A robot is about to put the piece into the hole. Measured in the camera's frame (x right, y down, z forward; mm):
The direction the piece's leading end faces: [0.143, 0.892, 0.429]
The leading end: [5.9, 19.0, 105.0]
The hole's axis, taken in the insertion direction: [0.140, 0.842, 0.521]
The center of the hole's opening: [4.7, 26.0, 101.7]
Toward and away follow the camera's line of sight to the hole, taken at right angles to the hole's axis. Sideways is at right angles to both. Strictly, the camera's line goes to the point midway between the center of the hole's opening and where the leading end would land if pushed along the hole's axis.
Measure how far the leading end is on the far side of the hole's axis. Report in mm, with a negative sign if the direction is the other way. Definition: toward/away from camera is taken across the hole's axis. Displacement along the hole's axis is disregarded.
6.3
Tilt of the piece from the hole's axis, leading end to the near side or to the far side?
Near side
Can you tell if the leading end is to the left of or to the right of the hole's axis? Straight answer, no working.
Right
